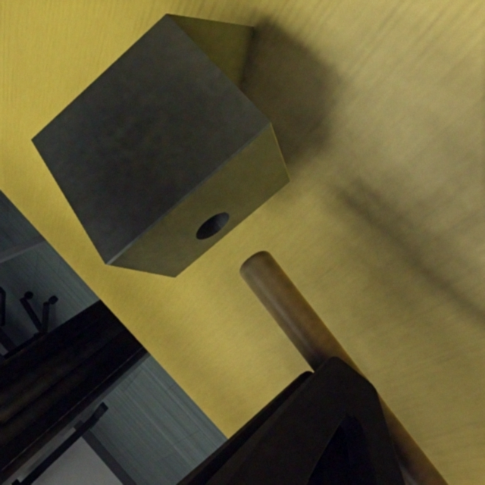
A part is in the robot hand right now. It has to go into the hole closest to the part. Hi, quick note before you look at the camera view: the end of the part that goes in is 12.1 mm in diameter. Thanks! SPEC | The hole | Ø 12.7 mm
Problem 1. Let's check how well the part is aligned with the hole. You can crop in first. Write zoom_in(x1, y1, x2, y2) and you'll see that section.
zoom_in(150, 180, 380, 410)
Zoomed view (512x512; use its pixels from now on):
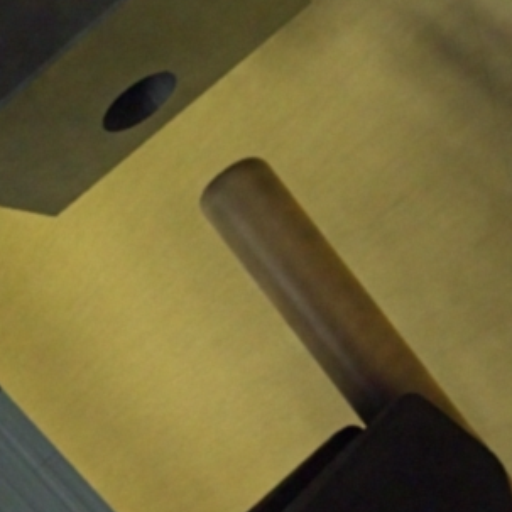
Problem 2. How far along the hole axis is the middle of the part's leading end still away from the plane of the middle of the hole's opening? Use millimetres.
14.8 mm
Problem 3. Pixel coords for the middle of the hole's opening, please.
(140, 102)
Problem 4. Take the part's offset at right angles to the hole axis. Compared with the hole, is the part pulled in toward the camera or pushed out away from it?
Pushed out
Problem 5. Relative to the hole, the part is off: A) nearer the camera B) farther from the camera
B
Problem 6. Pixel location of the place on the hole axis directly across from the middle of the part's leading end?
(200, 181)
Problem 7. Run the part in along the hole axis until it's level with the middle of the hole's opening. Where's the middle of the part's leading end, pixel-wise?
(168, 102)
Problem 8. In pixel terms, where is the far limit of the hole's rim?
(151, 115)
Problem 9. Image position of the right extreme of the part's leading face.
(258, 152)
